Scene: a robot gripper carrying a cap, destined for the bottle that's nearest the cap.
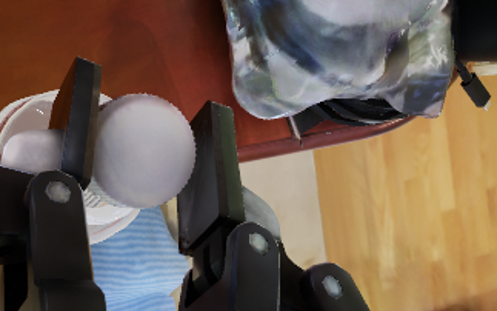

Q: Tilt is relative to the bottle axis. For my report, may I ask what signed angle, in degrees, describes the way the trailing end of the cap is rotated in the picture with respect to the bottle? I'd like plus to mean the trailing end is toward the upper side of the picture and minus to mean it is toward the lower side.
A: +5.7°
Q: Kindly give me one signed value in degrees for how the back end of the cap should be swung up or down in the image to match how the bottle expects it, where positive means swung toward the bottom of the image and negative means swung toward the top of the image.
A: +5.7°
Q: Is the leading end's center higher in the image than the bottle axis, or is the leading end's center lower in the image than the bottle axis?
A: higher
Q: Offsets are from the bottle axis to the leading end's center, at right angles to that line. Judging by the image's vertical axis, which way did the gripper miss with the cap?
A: Up
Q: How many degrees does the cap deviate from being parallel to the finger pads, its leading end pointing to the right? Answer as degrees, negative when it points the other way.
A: 1.2
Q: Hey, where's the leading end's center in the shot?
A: (126, 152)
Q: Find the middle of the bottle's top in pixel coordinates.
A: (106, 182)
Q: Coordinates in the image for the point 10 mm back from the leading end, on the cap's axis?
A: (137, 151)
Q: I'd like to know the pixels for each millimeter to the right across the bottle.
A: 3.1
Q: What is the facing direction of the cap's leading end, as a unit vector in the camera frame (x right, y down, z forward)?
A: [-0.29, 0.08, 0.95]
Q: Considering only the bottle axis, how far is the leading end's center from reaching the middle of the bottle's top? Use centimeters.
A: Unclear when looking along the axis: about 1.20 to 3.10 cm. A side view would settle it.
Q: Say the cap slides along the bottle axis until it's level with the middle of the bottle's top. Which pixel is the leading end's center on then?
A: (107, 148)
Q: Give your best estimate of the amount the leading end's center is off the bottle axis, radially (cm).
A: 1.06 cm
